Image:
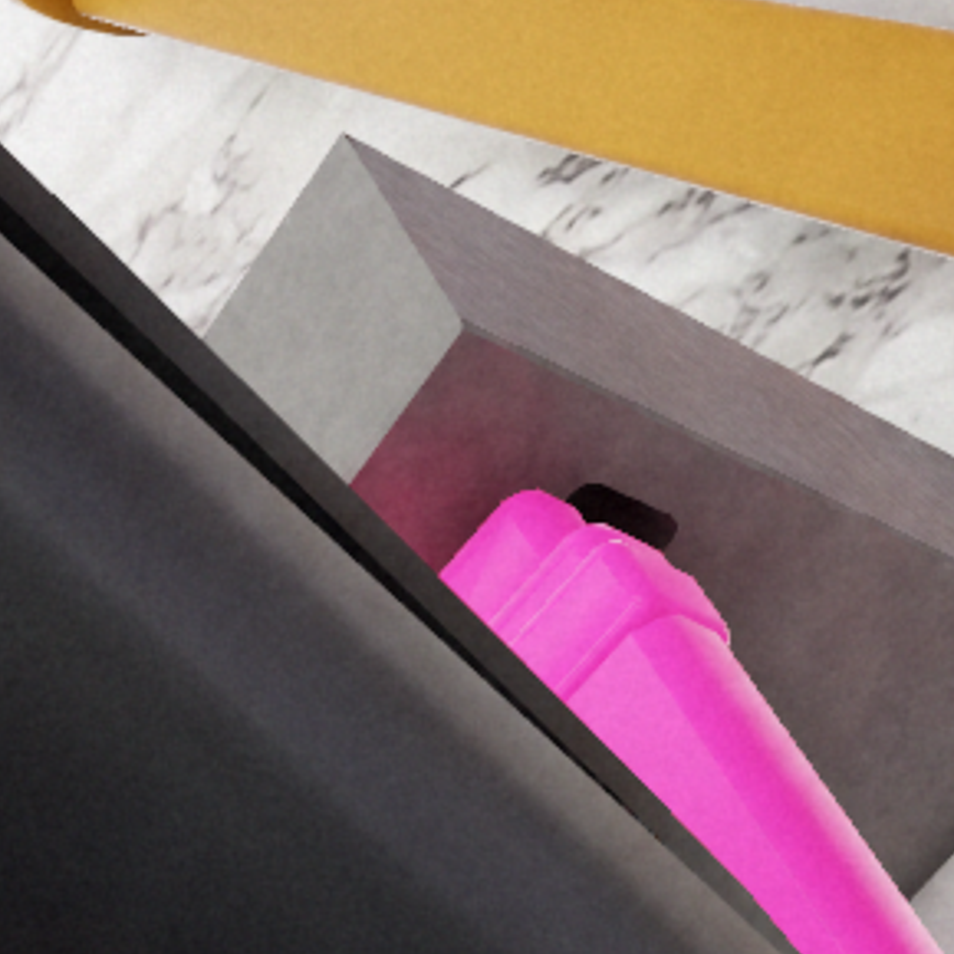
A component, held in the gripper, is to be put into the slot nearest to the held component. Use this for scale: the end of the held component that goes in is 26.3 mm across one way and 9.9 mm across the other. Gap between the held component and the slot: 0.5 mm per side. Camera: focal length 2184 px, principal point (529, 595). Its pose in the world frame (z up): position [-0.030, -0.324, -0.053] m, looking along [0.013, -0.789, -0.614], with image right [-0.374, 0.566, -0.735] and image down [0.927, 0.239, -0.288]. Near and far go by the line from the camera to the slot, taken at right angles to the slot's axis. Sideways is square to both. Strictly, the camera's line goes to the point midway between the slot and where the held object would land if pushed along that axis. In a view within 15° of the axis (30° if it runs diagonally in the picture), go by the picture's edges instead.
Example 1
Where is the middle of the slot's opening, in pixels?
(530, 632)
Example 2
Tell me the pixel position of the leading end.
(466, 575)
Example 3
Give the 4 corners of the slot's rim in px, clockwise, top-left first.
(584, 476), (686, 522), (482, 774), (377, 741)
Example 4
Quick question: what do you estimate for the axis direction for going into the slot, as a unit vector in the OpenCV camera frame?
[-0.35, -0.61, 0.71]
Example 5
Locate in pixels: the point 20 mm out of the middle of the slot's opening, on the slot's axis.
(630, 809)
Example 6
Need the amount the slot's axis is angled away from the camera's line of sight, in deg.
46°
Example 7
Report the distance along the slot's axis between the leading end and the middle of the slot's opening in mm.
1.1 mm
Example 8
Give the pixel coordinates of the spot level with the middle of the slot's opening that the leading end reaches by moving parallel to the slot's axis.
(461, 566)
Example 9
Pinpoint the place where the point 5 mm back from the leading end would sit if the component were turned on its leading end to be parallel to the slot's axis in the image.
(489, 617)
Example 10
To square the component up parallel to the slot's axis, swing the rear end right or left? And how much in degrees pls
Left, 2°
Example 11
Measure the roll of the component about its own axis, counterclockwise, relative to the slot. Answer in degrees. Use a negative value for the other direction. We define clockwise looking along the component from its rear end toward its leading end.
-5
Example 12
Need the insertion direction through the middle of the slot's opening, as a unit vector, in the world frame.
[-0.43, -0.90, 0.00]
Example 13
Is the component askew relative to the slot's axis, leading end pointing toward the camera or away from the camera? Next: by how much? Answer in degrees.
Toward, 4°
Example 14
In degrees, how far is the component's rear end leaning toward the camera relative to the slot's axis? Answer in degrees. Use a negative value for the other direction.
-4
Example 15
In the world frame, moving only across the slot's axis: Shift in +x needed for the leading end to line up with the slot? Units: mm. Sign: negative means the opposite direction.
2.9
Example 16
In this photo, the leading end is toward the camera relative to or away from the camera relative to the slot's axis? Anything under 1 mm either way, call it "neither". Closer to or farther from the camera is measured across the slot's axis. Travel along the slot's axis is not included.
Toward
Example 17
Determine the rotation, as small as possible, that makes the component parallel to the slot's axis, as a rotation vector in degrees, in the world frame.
[4, -2, 0]
